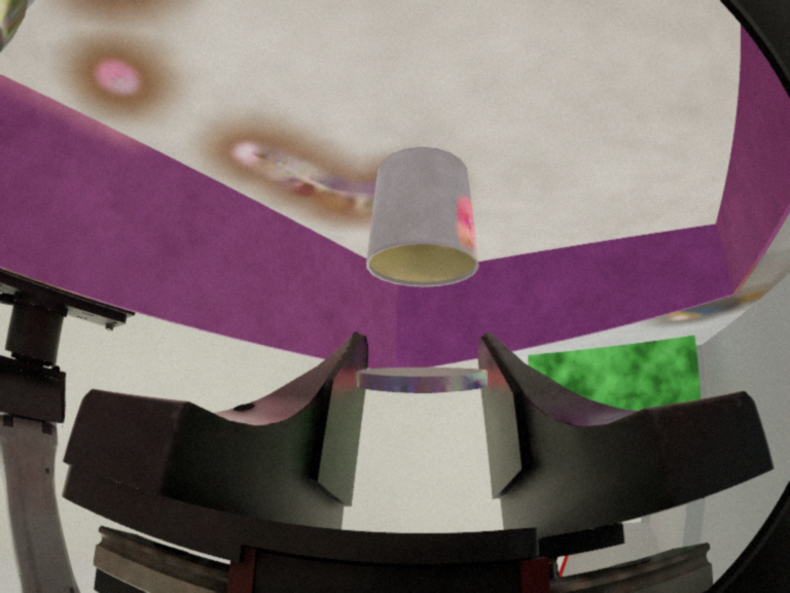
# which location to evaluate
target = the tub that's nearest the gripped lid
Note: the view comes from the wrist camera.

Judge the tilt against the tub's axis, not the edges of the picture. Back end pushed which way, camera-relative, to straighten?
Toward the camera.
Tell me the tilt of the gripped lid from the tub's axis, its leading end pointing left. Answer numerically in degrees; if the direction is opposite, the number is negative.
1
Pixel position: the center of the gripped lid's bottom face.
[421, 371]
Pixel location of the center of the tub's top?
[422, 268]
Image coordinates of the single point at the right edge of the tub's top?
[458, 268]
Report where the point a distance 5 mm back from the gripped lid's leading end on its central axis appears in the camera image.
[421, 384]
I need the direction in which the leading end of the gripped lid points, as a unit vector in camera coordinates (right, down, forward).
[0.00, -0.99, 0.13]
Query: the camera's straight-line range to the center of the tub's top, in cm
14.5 cm
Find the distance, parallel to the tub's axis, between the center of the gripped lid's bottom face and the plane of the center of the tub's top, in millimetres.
39.9 mm
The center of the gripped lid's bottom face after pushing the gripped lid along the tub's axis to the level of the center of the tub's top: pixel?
[422, 268]
